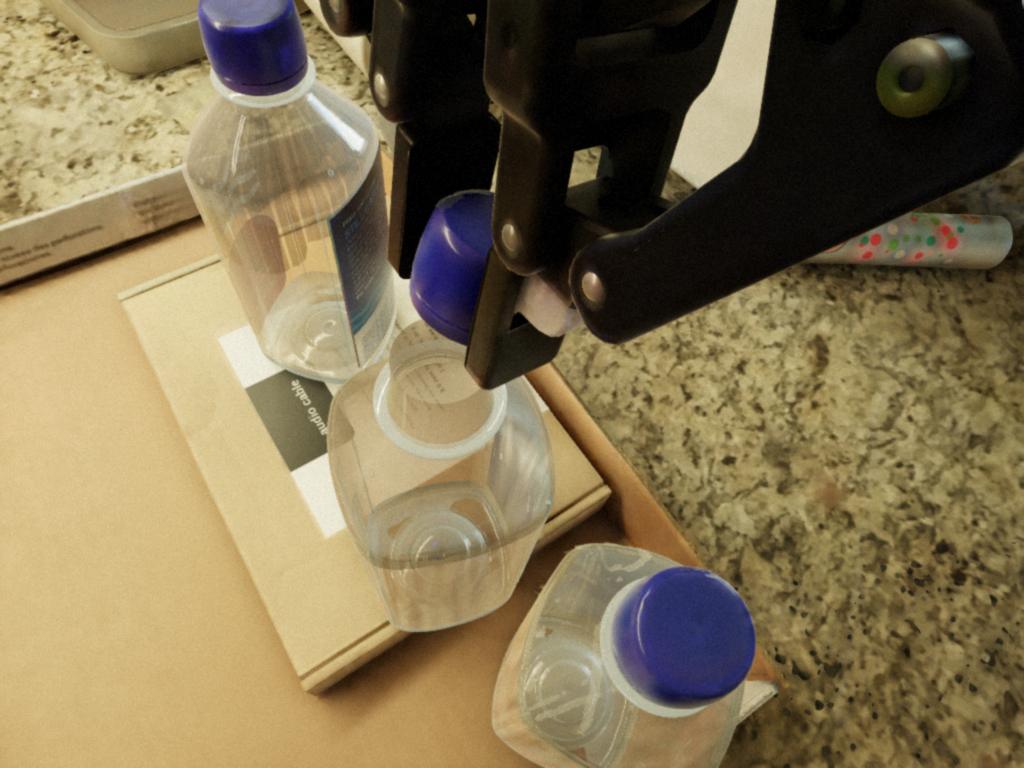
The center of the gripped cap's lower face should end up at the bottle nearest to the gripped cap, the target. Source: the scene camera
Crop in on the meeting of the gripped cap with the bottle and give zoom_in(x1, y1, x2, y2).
zoom_in(330, 200, 570, 440)
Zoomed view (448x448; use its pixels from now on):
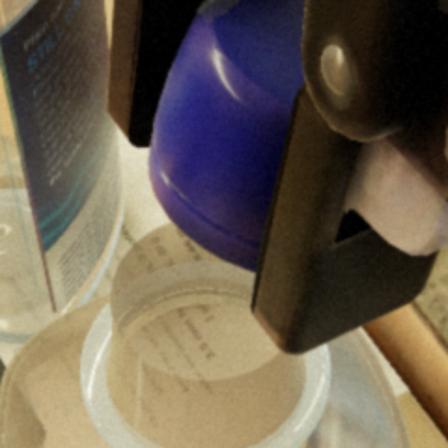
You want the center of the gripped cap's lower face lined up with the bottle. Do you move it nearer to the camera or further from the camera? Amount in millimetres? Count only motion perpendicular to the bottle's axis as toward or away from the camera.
Nearer, 11.5 mm
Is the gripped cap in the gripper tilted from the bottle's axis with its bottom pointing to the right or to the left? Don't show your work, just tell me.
Left
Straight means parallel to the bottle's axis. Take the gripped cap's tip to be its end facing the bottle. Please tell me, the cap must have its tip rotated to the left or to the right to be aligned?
To the right.
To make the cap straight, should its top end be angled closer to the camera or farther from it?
It should be angled closer to the camera.
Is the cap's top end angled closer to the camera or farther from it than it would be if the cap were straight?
It's angled farther from the camera.
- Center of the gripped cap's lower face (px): [265, 195]
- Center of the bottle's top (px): [207, 295]
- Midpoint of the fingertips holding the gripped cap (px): [255, 210]
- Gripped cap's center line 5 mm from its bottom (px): [277, 164]
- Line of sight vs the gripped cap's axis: 52 deg
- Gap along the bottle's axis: 5.1 mm
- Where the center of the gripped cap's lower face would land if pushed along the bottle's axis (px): [263, 219]
